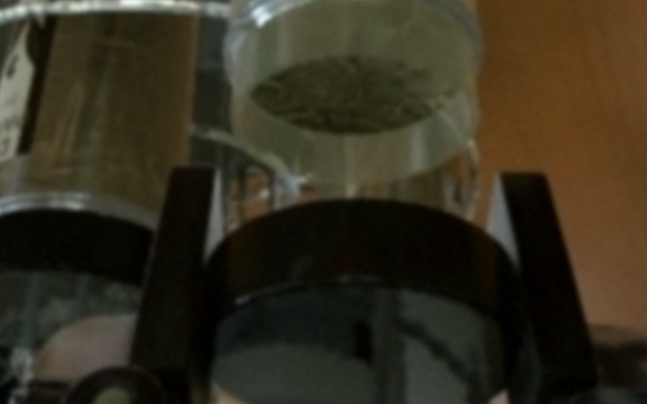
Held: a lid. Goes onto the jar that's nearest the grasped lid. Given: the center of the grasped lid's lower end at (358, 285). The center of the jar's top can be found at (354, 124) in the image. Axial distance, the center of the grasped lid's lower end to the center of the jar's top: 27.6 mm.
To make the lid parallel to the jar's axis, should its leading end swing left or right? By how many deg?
1 deg left
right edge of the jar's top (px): (480, 122)
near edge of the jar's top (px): (352, 49)
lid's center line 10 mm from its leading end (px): (359, 349)
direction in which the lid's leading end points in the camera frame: [0.04, -0.74, 0.67]
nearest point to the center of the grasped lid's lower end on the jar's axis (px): (357, 285)
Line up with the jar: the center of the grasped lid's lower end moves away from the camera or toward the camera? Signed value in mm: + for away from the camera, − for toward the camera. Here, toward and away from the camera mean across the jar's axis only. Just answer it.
-0.1
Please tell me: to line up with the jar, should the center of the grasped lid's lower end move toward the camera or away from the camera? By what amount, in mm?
0.1 mm toward
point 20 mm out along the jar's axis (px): (356, 237)
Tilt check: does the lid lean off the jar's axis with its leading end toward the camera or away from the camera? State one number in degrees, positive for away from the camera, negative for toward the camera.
7
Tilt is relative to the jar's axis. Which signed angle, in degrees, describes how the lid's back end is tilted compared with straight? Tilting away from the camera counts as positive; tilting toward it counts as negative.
-7°
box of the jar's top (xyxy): [230, 49, 480, 185]
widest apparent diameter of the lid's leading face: 312 px
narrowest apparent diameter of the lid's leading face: 158 px
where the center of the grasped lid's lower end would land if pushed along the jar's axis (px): (355, 125)
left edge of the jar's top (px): (230, 127)
